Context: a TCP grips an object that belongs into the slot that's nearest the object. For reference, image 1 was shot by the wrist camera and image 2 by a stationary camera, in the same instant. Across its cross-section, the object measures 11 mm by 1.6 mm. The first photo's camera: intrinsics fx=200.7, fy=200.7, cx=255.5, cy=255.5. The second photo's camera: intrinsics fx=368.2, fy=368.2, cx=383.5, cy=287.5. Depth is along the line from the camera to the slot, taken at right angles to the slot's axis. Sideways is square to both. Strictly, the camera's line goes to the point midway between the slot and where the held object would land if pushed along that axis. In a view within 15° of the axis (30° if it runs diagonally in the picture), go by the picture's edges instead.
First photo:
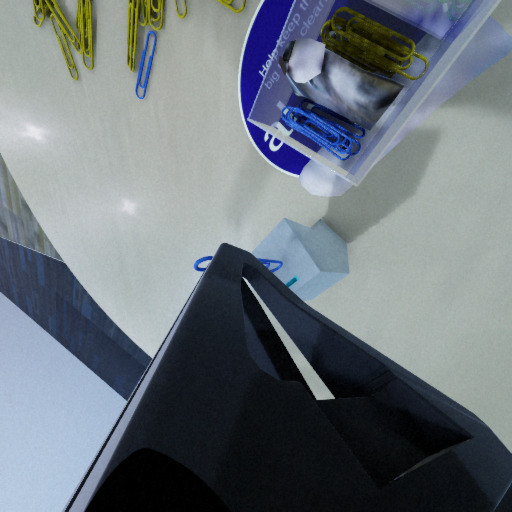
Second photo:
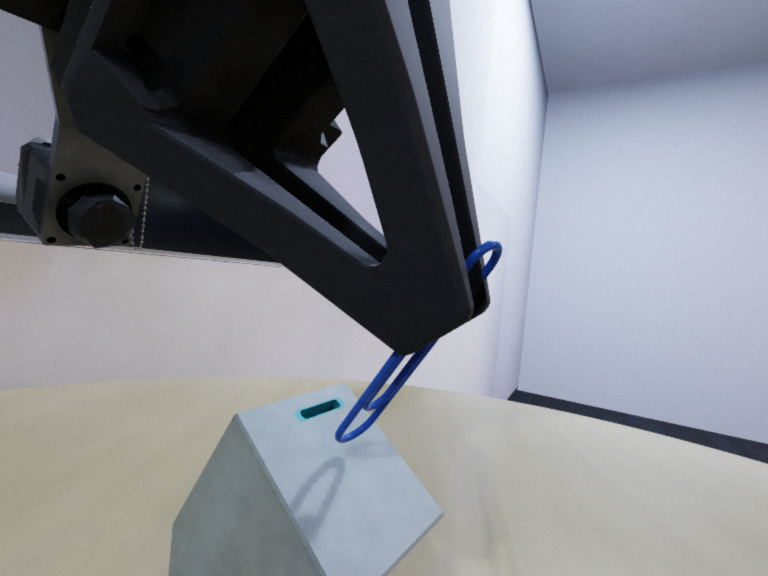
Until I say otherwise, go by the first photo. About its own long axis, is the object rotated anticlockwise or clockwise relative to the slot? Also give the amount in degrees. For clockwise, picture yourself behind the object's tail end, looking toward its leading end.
Clockwise, 3°
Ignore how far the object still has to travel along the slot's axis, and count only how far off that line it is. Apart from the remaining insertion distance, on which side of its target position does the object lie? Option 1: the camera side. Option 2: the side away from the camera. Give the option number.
2
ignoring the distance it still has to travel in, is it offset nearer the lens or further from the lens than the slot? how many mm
further from the lens, 4 mm
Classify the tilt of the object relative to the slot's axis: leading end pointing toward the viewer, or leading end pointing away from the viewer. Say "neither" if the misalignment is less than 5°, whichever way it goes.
neither
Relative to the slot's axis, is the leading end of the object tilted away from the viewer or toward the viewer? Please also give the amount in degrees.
0°
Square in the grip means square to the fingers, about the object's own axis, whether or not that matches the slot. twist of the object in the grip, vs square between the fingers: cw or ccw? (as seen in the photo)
cw
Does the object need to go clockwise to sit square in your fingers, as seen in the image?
No
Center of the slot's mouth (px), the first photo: (288, 284)
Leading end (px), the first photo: (279, 267)
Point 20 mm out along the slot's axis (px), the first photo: (264, 285)
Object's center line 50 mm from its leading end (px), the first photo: (197, 262)
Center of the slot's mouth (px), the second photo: (321, 408)
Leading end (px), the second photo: (345, 440)
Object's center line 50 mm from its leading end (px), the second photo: (494, 242)
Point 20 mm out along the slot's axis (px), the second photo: (364, 345)
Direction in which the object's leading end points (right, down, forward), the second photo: [-0.51, 0.78, 0.36]
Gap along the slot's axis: 3 mm
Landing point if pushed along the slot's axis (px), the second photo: (339, 447)
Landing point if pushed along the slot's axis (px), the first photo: (282, 267)
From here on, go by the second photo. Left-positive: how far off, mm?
-8 mm
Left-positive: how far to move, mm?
8 mm
